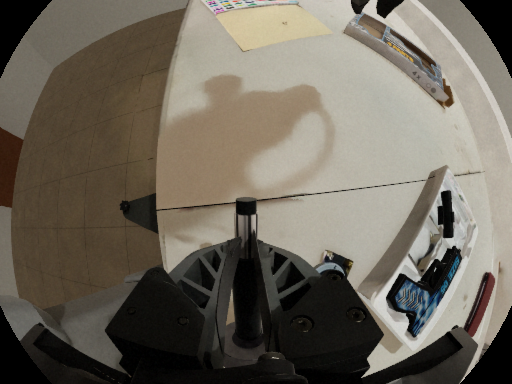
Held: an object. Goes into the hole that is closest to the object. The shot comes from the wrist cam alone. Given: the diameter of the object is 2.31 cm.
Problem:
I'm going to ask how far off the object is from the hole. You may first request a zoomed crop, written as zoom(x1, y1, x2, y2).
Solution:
zoom(170, 220, 330, 380)
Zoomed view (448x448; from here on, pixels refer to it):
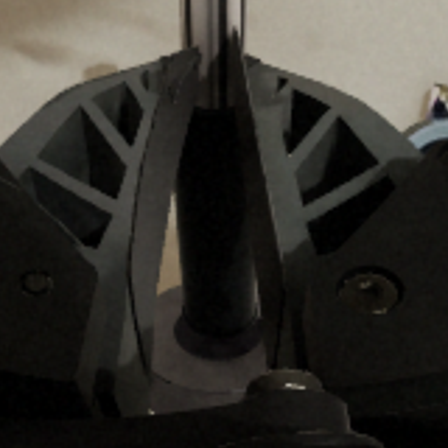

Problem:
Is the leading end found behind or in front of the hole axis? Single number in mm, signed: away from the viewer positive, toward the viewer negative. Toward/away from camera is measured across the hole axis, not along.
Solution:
0.8

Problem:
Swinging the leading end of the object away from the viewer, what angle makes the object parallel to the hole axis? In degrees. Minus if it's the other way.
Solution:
-7

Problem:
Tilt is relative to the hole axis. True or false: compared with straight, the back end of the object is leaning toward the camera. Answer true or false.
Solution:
true

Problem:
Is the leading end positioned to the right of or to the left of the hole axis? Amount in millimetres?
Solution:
Right, 0.7 mm

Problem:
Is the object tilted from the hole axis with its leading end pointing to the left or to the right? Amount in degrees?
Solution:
Left, 1°
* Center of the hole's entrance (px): (218, 329)
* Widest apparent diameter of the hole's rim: 90 px
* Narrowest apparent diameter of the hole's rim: 59 px
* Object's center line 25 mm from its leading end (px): (218, 259)
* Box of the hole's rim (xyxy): [173, 301, 263, 360]
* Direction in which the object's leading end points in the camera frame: [0.00, 0.98, 0.18]
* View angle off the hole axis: 44°
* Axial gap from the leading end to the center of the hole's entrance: 8.0 mm
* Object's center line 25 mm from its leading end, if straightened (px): (217, 252)
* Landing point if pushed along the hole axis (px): (220, 327)
